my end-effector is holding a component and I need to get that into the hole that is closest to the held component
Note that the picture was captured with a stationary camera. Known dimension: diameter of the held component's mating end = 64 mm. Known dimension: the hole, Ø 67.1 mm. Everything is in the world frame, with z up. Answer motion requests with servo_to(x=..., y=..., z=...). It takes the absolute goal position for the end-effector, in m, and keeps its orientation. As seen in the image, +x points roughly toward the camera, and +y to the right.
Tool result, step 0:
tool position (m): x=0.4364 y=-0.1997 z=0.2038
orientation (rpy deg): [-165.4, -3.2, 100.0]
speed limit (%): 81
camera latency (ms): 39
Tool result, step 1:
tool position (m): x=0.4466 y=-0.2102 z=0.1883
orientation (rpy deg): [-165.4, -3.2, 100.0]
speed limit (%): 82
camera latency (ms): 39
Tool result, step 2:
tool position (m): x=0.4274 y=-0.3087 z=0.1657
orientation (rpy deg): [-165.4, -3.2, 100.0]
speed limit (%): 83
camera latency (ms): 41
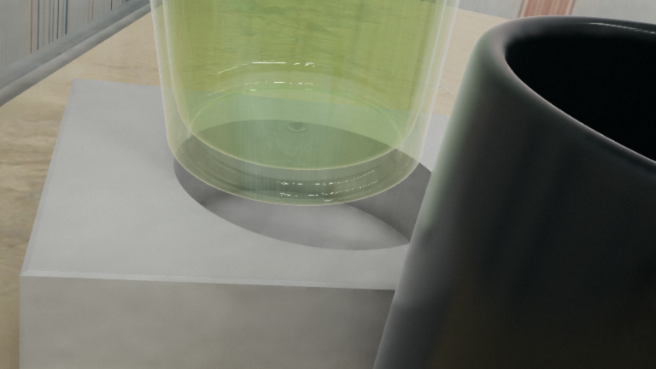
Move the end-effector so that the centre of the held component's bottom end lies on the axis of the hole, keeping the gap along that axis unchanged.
servo_to(x=0.4309, y=-0.3028, z=0.1657)

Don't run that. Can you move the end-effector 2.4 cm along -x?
servo_to(x=0.4034, y=-0.3087, z=0.1657)
